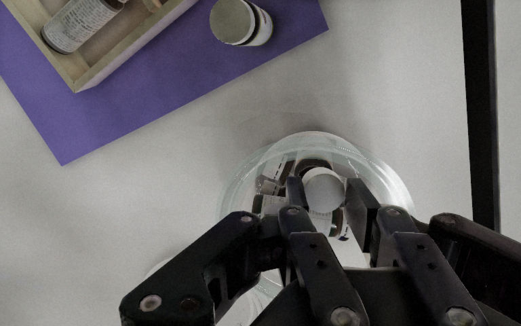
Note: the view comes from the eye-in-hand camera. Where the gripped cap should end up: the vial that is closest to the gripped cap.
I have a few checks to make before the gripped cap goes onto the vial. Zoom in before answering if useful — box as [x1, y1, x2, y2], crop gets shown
[260, 120, 360, 220]
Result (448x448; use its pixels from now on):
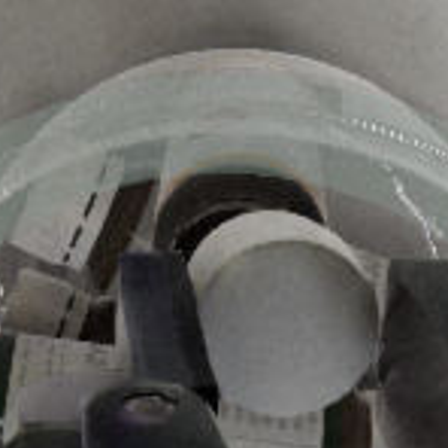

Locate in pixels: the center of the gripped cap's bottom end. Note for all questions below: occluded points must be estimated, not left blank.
[266, 292]

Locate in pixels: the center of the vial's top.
[238, 274]

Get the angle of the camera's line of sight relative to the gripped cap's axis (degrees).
20 deg

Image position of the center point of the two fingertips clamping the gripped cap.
[269, 329]

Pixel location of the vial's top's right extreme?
[310, 275]

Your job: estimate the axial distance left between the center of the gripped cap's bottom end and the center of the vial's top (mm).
13.4 mm

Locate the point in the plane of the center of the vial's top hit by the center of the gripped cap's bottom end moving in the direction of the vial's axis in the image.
[266, 250]

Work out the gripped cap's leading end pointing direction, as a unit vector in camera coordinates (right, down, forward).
[0.02, -0.24, 0.97]

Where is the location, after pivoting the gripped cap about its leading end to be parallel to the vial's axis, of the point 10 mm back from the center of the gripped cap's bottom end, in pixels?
[267, 328]

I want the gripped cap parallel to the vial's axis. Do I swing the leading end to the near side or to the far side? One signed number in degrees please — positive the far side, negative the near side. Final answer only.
-6

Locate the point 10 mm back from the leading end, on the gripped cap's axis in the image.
[280, 319]

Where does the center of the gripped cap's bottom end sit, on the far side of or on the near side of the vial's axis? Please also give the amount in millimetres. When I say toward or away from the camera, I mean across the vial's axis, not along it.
Near side, 3.4 mm

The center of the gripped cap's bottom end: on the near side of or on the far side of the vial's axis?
Near side

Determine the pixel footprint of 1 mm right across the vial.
7.8

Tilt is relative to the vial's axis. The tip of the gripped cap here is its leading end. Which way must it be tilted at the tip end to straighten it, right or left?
right

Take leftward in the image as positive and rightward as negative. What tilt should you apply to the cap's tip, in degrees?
-8°
